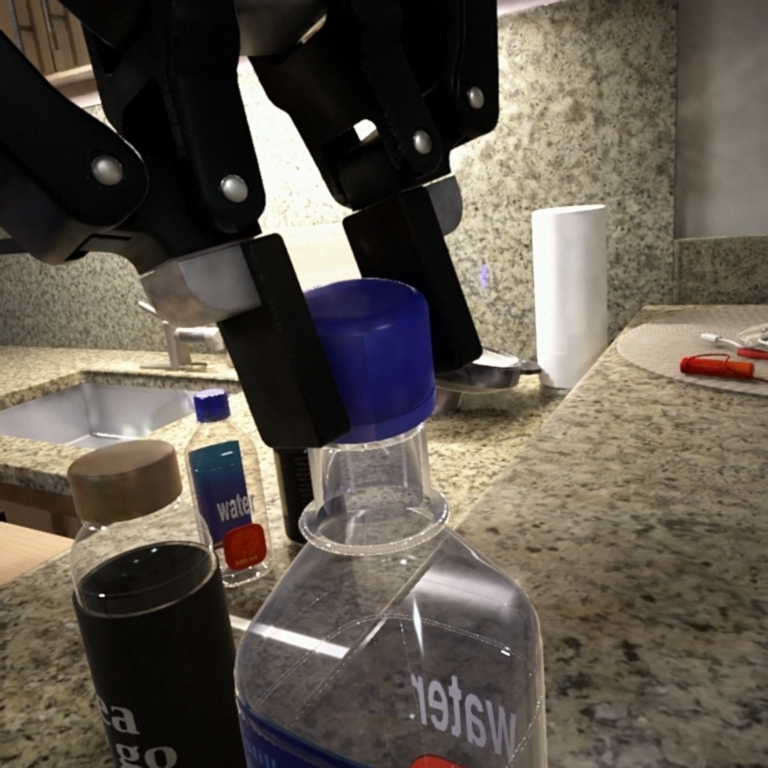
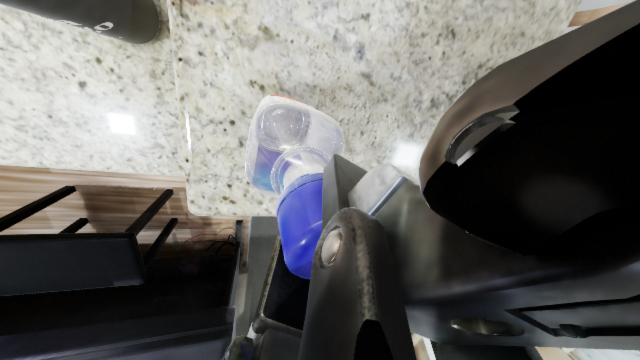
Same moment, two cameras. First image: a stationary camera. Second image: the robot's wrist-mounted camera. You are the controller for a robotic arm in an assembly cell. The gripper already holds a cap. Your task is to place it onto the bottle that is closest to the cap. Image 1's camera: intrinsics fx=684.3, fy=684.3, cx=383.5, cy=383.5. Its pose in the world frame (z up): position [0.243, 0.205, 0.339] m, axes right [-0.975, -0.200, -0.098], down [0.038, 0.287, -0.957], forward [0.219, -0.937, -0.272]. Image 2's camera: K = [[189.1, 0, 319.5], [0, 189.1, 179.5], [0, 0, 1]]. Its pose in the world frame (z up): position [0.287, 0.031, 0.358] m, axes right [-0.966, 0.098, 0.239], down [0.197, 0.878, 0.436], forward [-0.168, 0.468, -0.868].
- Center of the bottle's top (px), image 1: [366, 429]
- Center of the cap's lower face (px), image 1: [362, 405]
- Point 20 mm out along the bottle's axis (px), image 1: [355, 336]
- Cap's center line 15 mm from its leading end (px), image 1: [354, 339]
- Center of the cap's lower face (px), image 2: [314, 204]
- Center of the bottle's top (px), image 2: [311, 196]
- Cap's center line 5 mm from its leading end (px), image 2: [318, 213]
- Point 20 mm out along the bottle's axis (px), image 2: [324, 227]
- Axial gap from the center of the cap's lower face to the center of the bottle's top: 5 mm
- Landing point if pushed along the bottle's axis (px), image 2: [311, 197]
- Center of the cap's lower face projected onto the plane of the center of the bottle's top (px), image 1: [365, 430]
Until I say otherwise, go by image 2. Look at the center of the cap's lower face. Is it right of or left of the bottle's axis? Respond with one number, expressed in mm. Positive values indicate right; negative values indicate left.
0
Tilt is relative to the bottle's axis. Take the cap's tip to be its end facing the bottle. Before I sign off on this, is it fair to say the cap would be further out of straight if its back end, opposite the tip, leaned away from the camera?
Yes
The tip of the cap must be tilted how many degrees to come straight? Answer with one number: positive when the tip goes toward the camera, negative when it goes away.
-10°
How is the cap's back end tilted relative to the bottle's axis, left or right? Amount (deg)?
0 degrees
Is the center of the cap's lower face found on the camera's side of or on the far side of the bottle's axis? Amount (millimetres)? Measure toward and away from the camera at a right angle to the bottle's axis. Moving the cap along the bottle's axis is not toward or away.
0 mm
